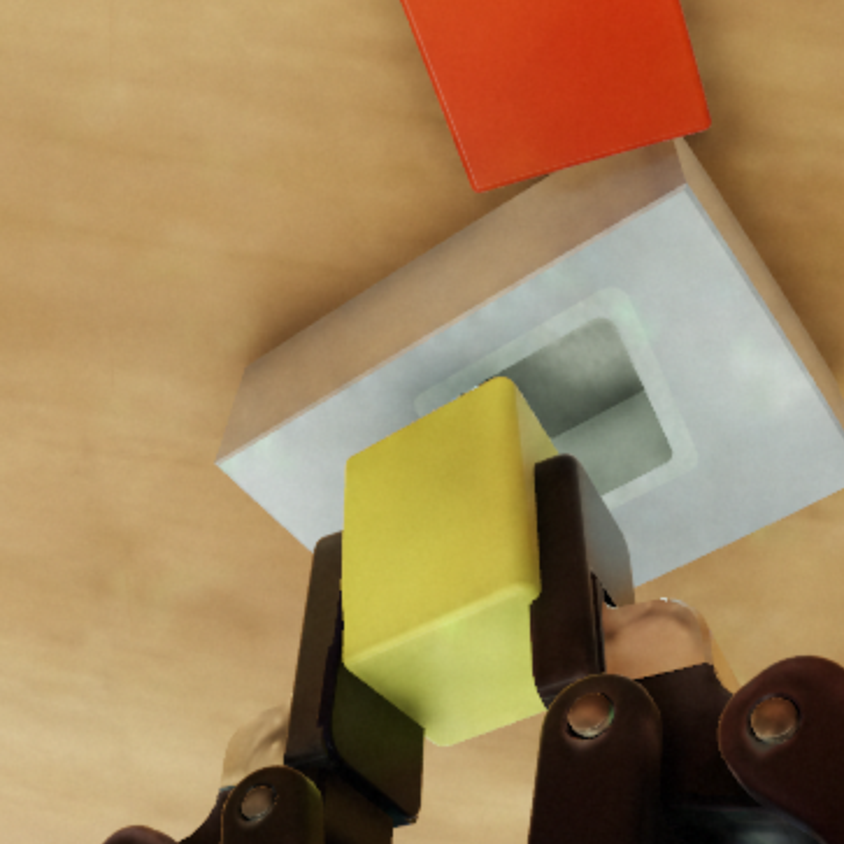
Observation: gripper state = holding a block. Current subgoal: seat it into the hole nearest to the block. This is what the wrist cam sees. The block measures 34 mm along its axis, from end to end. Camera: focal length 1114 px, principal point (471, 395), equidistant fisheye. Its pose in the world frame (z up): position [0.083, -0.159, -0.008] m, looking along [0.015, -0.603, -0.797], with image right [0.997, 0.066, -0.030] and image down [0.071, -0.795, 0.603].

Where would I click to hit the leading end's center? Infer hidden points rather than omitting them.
(466, 472)
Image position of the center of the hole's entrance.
(561, 432)
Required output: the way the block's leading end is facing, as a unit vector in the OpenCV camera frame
[-0.05, -0.72, 0.69]
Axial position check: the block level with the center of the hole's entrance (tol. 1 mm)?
No
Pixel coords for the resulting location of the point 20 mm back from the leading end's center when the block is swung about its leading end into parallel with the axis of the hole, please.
(461, 571)
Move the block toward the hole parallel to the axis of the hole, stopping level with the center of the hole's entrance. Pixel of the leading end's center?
(468, 426)
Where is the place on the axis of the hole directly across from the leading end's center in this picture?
(563, 477)
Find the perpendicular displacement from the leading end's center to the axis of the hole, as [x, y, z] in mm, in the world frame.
[14.2, 0.3, 0.0]
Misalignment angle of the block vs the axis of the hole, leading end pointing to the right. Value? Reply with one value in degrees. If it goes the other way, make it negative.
-5
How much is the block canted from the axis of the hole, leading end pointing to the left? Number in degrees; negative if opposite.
+5
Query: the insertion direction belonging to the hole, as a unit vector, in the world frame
[0.00, 0.00, -1.00]
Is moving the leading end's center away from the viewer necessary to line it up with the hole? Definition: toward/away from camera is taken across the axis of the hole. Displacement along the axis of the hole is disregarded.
Yes
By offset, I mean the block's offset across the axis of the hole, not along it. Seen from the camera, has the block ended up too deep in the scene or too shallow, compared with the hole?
Too shallow
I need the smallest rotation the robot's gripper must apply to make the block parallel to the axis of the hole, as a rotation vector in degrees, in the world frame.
[-9, -5, 0]
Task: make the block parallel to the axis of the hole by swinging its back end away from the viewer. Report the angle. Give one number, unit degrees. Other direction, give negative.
-9
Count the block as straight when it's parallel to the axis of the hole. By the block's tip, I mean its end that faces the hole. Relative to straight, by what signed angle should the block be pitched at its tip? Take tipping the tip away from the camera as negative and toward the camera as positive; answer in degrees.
-9°
